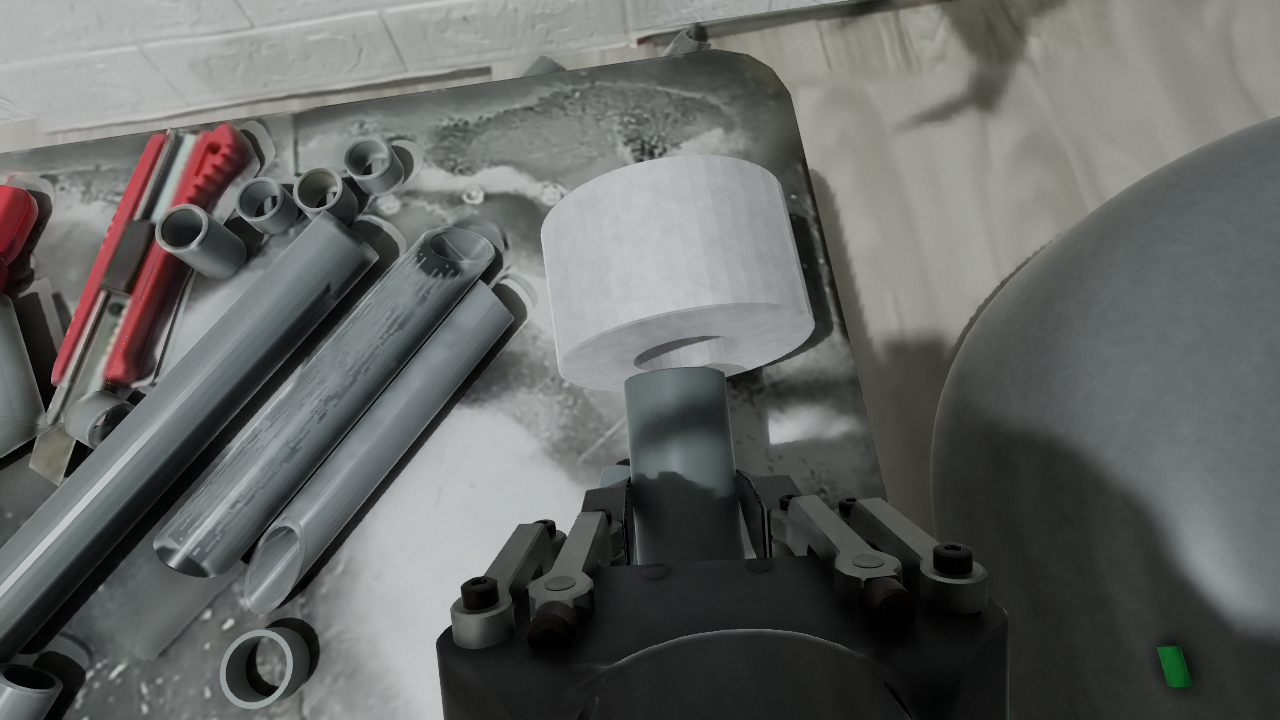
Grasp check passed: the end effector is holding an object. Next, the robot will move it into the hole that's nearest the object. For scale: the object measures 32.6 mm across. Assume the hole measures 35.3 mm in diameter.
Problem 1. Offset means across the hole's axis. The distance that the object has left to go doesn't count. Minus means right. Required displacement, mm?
-5.4 mm
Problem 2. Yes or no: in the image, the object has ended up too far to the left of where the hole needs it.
Yes
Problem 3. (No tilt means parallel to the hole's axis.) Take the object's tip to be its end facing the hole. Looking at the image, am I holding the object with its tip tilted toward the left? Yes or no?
No
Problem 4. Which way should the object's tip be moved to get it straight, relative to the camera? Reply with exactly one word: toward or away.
away
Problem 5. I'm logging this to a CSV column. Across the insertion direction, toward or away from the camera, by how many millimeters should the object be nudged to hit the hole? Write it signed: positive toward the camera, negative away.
-2.5
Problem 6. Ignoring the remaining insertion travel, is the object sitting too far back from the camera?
No.
